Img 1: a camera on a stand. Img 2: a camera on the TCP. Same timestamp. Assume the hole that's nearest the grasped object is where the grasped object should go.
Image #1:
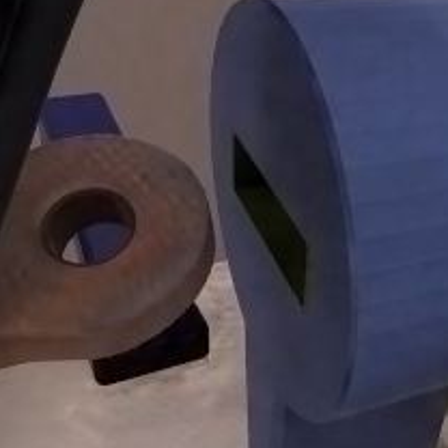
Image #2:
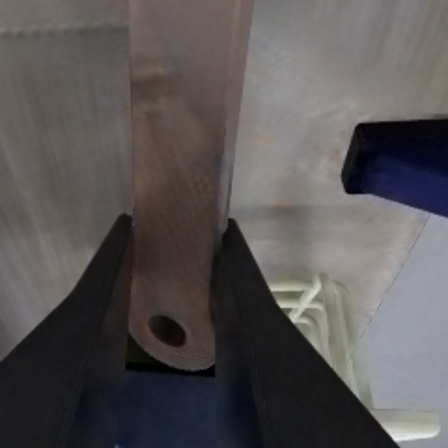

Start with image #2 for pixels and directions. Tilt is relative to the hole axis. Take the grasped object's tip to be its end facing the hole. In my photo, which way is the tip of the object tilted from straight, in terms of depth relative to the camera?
Toward the camera

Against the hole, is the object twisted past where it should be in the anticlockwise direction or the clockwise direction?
clockwise

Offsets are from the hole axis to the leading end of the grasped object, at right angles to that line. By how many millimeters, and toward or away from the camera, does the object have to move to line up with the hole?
2.8 mm away from the camera.

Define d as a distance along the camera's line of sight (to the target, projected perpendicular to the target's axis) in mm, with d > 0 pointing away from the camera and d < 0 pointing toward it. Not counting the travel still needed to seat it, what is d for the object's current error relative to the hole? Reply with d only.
-2.8

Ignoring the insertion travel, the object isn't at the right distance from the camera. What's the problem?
It's too close to the camera.
